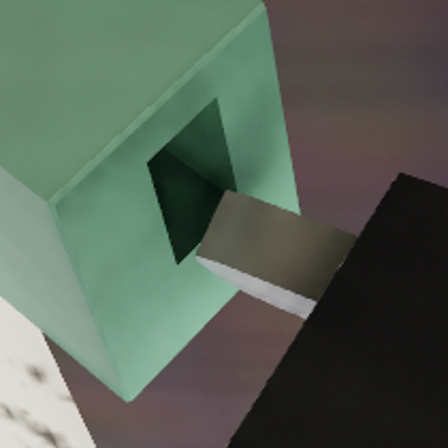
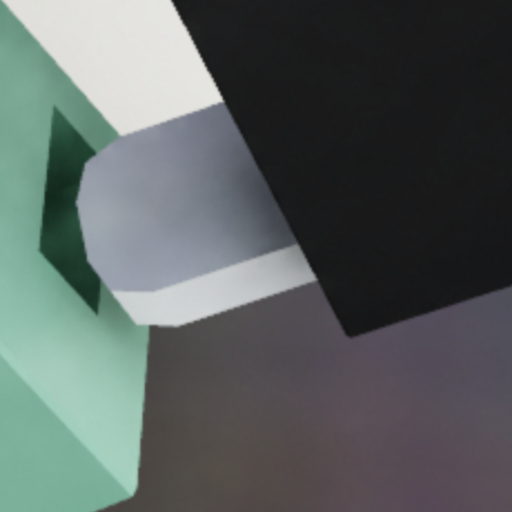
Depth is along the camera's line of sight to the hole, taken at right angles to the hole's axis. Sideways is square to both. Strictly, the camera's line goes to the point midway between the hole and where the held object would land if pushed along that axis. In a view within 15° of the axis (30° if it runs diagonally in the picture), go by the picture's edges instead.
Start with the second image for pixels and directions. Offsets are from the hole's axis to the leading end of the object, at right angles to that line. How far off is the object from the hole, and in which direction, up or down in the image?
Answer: 3.9 mm down

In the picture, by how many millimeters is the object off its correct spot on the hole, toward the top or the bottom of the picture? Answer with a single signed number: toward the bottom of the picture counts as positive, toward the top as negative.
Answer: +3.9 mm

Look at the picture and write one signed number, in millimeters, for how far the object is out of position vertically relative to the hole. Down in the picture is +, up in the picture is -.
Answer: +3.9 mm

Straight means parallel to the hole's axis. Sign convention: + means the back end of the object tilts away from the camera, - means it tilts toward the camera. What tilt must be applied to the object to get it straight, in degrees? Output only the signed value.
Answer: -13

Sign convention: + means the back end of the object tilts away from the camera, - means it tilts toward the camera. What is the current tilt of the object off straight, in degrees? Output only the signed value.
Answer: +13

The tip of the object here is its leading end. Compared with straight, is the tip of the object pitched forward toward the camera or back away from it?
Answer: The tip is pitched forward toward the camera.

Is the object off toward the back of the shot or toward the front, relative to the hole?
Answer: Toward the front

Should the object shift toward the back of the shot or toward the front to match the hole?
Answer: Toward the back

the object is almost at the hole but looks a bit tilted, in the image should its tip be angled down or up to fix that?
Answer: its tip should be angled down.

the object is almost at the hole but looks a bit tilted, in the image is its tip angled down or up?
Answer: its tip is angled up.

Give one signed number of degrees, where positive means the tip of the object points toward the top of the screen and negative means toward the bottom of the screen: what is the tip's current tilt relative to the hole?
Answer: 4
